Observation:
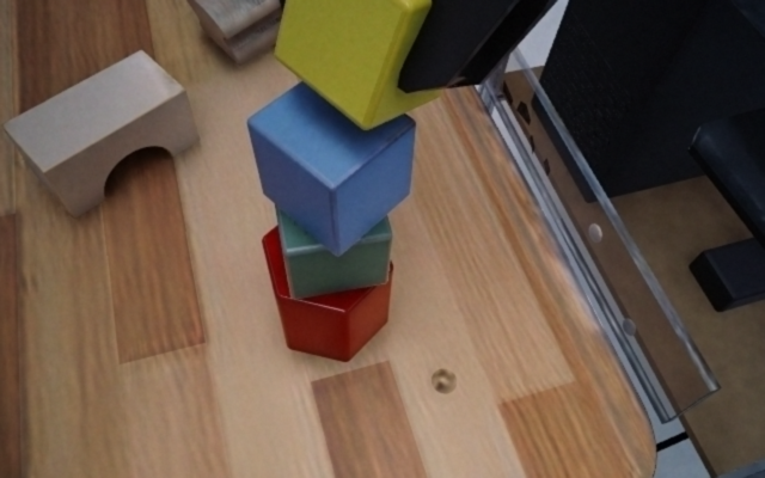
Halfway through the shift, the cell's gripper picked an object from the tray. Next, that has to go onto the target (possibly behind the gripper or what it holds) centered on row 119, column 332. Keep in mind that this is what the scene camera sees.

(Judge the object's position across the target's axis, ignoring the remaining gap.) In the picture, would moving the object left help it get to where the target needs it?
Yes
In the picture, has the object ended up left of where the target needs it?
No
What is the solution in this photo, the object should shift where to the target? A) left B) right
A
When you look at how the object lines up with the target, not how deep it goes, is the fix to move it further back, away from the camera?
No
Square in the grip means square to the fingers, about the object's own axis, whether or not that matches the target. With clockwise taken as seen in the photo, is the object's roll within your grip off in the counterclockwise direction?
No
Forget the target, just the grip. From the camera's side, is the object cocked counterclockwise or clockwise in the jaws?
clockwise
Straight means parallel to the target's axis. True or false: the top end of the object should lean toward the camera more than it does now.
True
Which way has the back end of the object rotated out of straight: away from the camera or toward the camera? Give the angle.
Away from the camera, 13°
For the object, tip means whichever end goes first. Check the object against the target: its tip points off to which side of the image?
Left
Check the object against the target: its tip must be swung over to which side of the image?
Right
